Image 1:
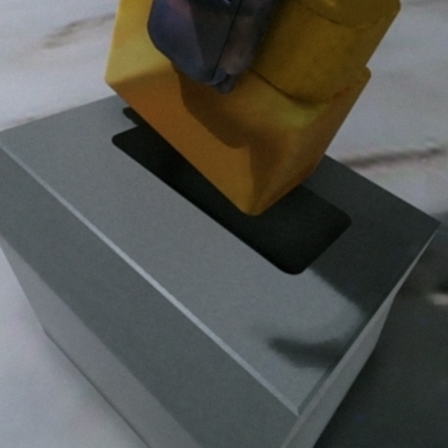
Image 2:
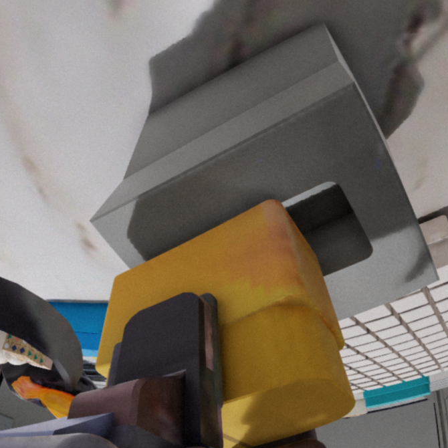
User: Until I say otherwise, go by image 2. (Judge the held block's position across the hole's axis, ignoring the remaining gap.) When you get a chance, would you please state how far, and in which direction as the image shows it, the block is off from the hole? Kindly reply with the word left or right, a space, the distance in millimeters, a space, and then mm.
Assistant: left 16.8 mm

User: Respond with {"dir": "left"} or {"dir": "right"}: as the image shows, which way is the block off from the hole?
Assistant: {"dir": "left"}

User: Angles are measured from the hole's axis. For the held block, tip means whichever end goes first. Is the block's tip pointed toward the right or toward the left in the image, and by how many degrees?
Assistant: Toward the left, 12°

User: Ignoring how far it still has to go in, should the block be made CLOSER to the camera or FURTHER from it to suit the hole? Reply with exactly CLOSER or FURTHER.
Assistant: CLOSER

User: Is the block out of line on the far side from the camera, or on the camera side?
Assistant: On the far side from the camera, 5.0 mm.

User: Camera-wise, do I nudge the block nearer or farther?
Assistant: nearer
